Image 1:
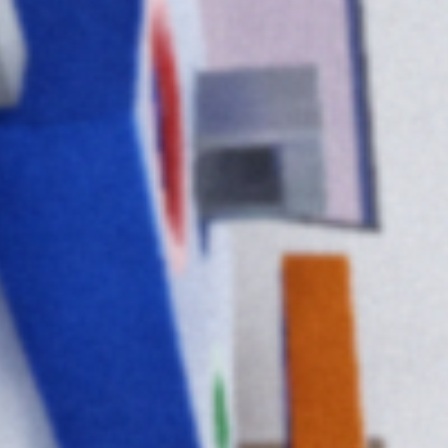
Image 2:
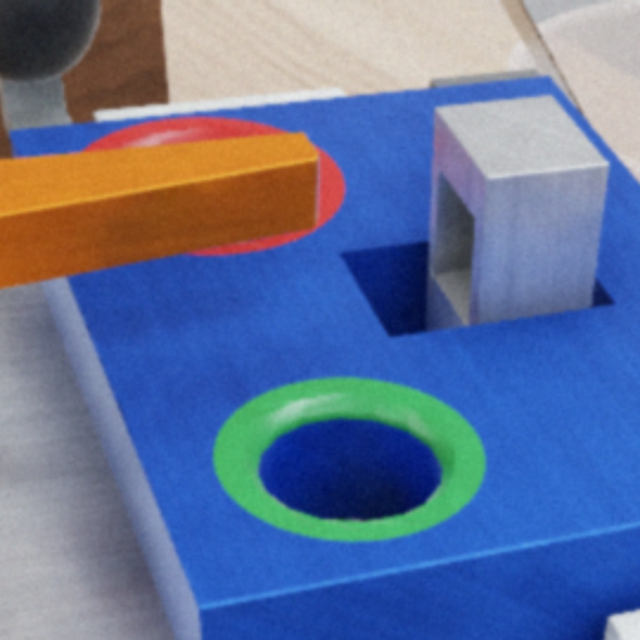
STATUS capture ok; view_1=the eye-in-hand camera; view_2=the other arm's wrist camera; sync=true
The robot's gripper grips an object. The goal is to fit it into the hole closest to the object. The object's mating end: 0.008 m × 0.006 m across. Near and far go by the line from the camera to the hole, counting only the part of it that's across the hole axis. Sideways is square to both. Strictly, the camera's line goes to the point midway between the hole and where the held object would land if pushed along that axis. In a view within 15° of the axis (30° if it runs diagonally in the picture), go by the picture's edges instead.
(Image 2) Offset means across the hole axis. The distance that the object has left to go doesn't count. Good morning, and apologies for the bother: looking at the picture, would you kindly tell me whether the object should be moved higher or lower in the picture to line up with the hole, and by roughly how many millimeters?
Lower, by 8.5 mm

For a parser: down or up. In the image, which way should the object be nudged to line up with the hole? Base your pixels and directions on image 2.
down

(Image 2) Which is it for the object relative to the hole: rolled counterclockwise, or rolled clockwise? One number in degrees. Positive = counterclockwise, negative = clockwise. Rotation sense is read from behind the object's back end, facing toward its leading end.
-6

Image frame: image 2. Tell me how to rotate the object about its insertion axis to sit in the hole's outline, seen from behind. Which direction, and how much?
Counterclockwise, 6 degrees
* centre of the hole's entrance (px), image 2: (455, 249)

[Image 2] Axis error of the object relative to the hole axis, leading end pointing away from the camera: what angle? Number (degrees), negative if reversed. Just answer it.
6
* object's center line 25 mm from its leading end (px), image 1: (322, 438)
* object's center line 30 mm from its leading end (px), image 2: (27, 231)
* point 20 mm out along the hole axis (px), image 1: (231, 288)
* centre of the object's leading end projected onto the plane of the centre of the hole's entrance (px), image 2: (461, 162)
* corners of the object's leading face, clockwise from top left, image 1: (281, 250), (349, 251), (345, 276), (279, 275)
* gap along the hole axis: 0.0164 m
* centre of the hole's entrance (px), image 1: (231, 178)
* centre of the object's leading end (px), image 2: (312, 179)
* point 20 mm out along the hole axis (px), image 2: (281, 271)

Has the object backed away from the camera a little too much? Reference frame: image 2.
No

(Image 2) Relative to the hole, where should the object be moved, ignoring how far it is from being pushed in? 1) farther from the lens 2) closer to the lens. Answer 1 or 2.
1
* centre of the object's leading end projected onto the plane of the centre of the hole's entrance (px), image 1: (309, 175)

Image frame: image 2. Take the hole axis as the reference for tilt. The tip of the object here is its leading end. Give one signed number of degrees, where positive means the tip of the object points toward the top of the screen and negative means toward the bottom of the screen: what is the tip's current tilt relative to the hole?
3

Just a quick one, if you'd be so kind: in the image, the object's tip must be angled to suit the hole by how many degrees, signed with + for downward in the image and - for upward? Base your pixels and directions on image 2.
+3°
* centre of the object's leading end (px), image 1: (314, 263)

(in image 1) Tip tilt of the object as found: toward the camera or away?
As found, the tip is tilted 7° toward the camera.

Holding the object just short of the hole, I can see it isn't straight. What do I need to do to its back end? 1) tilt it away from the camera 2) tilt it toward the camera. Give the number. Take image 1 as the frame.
2
